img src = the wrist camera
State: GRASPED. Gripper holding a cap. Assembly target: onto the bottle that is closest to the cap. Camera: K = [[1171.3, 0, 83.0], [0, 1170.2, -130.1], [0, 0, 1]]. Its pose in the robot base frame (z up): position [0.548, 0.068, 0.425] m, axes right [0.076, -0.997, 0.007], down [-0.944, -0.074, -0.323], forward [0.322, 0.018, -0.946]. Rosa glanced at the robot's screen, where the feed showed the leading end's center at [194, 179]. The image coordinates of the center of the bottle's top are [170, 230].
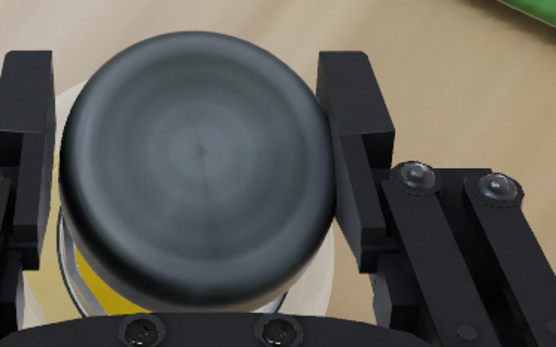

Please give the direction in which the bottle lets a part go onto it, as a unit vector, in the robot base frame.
[0.00, 0.00, -1.00]

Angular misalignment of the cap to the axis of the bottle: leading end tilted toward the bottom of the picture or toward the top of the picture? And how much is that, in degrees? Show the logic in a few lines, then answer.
Leading end at [194, 179]
10 mm back along its center line: [199, 158]
If it were straight, that would be at [201, 174]
The difference has a component of 16.6 px toward the top of the picture
At about 7.09 px/mm, that's 16.6 / 7.09 = 2.3 mm
Its back end leans asin(2.3 / 10) = 13° that way, so its leading end points toward the bottom of the picture
So: 13 degrees down

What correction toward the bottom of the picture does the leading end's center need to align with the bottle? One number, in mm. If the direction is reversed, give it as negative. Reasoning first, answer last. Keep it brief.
Leading end at [194, 179], bottle at [170, 230]
Gap along the axis ≈ 14.4 mm
Pushed straight on, it lands at [185, 186]
Its miss has a component of 44.1 px toward the top of the picture
Scale that way ≈ 6.36 px/mm
Offset = 44.1 / 6.36 = 6.9 mm
So: 6.9

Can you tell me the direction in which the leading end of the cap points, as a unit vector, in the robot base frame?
[-0.23, -0.02, -0.97]

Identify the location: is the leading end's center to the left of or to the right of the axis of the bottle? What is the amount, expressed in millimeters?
2.7 mm right

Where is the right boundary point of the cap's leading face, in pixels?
[330, 179]

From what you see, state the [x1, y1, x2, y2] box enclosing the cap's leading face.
[58, 53, 330, 322]

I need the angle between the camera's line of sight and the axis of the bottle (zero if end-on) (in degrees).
5

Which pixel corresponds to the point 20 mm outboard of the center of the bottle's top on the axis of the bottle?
[180, 226]

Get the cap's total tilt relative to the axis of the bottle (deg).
14
